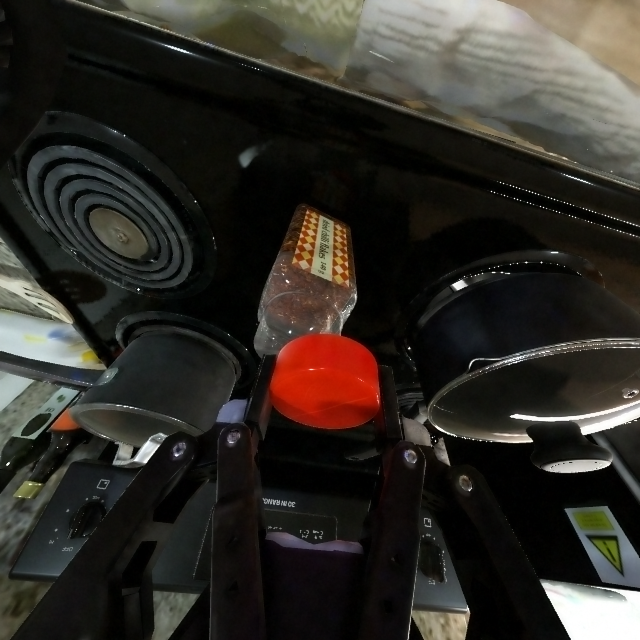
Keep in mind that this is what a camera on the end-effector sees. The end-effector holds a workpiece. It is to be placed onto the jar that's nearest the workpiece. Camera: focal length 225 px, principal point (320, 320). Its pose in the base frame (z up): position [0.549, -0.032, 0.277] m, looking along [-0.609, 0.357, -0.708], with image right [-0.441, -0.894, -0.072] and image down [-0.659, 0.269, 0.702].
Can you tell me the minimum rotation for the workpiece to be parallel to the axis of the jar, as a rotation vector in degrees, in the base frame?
[0, -4, 0]
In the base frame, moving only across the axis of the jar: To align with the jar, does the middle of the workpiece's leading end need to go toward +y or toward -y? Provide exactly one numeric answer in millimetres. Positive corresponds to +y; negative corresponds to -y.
13
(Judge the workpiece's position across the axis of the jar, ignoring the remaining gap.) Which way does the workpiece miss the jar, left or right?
right
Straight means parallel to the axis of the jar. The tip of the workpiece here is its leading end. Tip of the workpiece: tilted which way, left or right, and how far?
2° to the right
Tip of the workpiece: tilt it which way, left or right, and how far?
2° to the left
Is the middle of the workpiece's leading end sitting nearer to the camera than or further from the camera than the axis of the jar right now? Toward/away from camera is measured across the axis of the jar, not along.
further
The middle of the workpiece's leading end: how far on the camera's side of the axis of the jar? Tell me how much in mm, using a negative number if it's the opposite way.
-4
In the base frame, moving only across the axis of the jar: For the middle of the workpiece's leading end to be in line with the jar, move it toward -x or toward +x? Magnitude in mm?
+x, 12 mm
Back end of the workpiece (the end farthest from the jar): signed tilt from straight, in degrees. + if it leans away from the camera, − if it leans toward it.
-4°
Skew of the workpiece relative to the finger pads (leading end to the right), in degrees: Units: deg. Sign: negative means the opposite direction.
1
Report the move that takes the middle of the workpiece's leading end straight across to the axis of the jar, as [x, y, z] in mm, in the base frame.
[12.2, 13.0, 0.0]
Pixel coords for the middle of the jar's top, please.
(297, 350)
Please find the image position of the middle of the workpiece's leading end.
(326, 368)
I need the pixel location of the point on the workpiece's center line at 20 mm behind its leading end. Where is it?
(323, 401)
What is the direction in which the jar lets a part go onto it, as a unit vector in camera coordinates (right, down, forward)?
[0.07, -0.70, 0.71]
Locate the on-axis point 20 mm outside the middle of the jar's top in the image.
(291, 382)
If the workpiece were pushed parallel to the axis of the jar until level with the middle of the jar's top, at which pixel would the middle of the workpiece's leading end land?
(326, 358)
